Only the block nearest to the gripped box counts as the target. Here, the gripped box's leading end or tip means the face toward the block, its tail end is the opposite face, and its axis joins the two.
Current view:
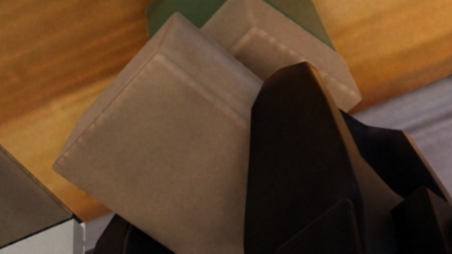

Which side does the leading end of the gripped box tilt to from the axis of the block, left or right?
Right
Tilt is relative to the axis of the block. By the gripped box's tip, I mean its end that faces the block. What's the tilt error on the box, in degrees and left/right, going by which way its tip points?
13° right
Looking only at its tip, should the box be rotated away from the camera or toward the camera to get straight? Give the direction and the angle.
Toward the camera, 13°
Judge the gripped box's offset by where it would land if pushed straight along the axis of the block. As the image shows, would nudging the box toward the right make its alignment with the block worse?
No
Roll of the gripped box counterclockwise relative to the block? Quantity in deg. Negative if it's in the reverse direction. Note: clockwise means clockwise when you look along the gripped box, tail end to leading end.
+1
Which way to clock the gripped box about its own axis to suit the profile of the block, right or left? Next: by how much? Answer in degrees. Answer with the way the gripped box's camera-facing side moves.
1 degree right
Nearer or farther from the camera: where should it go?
nearer
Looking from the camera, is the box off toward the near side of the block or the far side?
Far side
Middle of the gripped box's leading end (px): (258, 167)
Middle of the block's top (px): (260, 115)
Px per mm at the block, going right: 5.2
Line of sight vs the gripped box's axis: 38 degrees
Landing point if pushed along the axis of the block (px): (246, 122)
